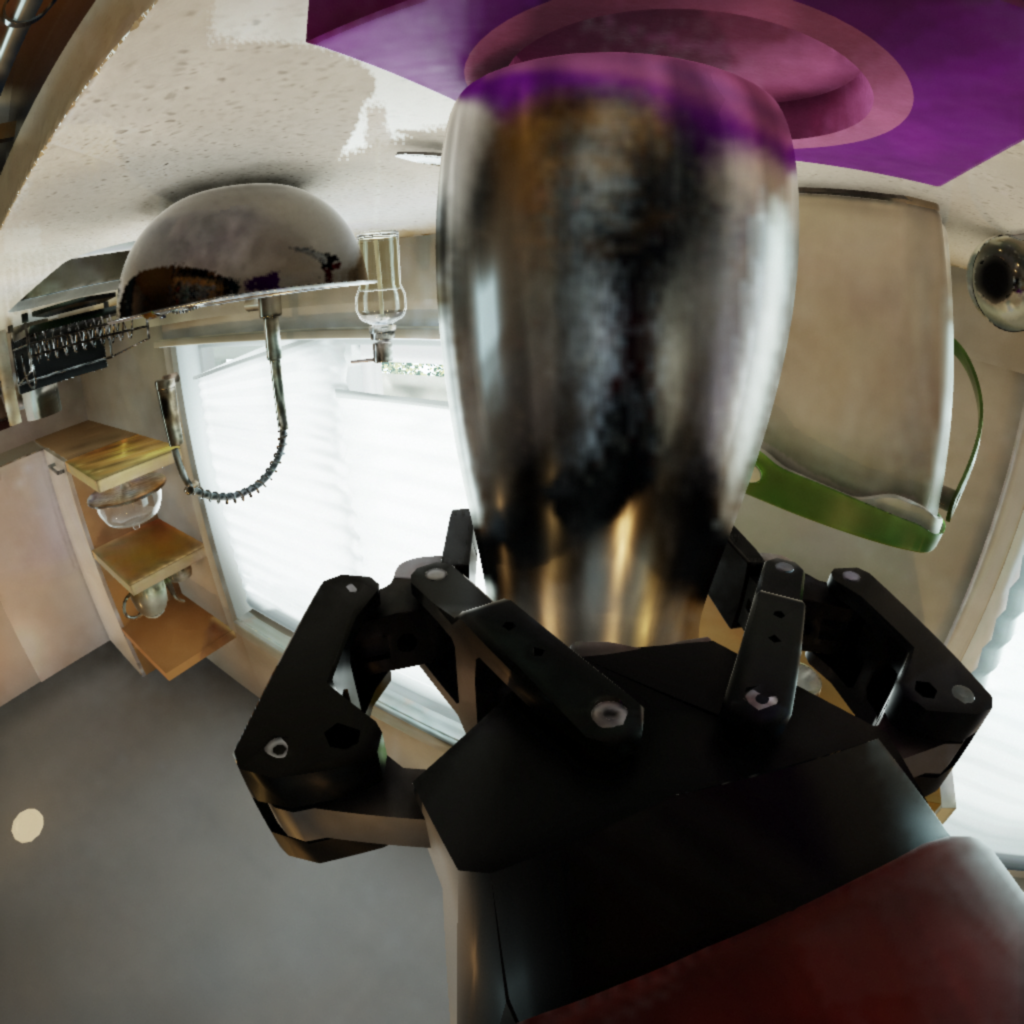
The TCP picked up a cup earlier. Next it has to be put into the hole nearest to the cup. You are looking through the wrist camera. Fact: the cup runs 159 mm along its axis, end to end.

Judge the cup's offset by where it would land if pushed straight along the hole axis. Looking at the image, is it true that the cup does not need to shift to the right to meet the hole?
No

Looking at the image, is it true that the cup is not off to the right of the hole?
Yes

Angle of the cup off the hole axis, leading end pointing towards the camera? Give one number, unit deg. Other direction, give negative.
4.0

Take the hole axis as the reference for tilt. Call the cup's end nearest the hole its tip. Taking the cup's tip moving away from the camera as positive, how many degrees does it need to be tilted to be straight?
4.0°
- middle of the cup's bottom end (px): (620, 102)
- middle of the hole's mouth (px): (691, 93)
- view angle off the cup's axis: 74.5 deg
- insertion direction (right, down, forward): [-0.01, -0.91, -0.42]
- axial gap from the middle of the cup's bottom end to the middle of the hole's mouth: 0.35 cm
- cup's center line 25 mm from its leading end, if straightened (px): (621, 198)
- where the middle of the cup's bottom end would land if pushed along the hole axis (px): (620, 89)
